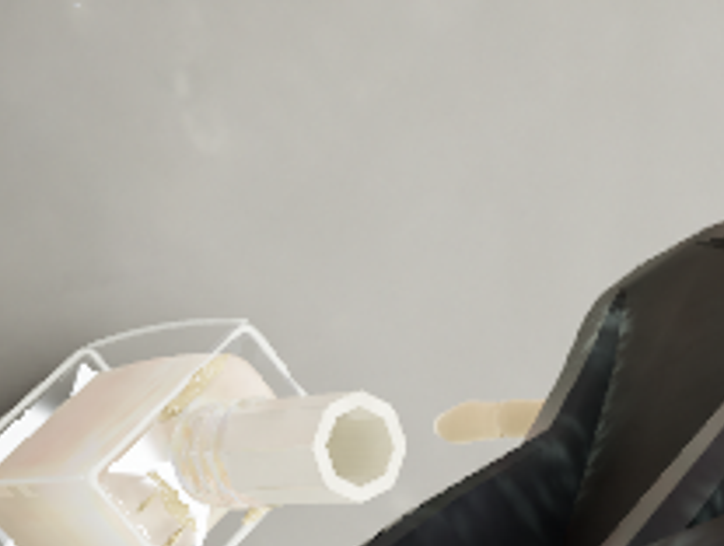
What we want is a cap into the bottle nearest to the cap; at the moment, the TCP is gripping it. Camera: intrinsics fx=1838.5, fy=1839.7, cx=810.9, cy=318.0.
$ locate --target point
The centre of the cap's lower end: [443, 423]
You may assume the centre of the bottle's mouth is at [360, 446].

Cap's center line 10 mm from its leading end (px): [509, 419]
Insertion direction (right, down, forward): [-0.75, 0.08, 0.65]
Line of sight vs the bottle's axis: 35 deg
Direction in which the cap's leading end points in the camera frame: [-0.73, 0.08, 0.68]
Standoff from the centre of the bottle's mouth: 18.1 mm
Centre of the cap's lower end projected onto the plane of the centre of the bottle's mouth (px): [330, 431]
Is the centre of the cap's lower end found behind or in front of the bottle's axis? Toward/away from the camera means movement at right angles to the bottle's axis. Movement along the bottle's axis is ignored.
In front
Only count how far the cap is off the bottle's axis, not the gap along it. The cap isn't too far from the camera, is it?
No, it isn't.
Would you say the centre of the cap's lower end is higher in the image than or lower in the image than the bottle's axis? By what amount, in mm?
Higher, 1.7 mm
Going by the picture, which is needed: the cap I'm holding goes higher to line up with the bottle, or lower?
lower
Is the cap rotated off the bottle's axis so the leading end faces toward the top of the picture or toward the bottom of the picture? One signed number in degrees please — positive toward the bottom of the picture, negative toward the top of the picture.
0
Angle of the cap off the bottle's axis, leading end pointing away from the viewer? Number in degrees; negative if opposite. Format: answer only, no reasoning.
2
